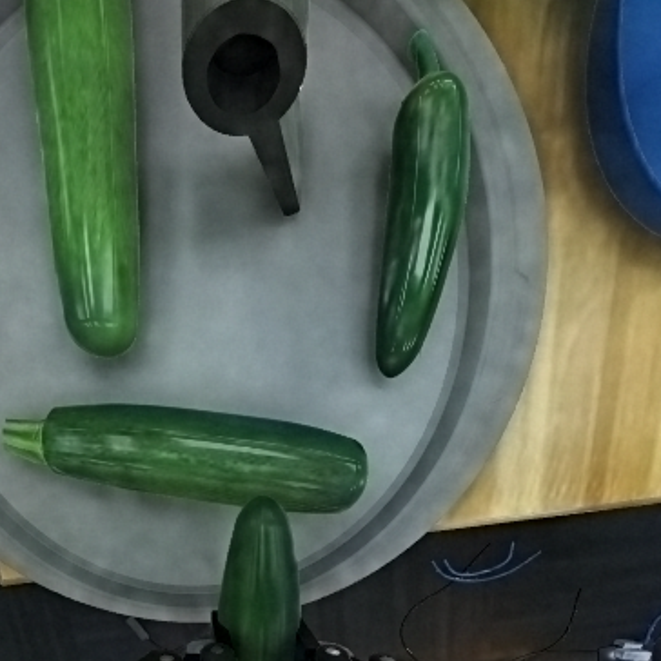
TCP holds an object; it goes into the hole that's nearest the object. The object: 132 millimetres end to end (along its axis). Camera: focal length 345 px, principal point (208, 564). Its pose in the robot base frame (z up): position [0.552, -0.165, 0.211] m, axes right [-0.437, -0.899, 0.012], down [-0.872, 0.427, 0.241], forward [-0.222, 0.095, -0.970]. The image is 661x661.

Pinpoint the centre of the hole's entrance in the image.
(243, 78)
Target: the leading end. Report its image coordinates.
(263, 495)
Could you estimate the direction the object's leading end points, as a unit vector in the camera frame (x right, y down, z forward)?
[-0.01, -0.97, -0.25]
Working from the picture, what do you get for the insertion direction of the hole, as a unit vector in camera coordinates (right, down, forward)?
[0.00, -0.97, -0.24]
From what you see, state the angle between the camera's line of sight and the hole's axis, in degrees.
49.4°
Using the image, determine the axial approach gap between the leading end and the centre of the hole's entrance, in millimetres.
133.5 mm
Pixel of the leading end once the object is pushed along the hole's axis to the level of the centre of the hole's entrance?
(278, 79)
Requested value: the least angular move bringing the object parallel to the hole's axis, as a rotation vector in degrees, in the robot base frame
[0, 0, 0]
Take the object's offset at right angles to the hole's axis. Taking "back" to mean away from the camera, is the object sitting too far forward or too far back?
too far back
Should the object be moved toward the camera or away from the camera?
toward the camera
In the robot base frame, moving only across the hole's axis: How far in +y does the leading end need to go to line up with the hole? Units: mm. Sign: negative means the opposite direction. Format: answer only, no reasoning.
10.4
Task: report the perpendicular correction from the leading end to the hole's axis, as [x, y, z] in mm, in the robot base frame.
[5.0, 10.4, 0.3]
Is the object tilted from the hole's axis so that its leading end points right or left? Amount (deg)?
Left, 0.2°
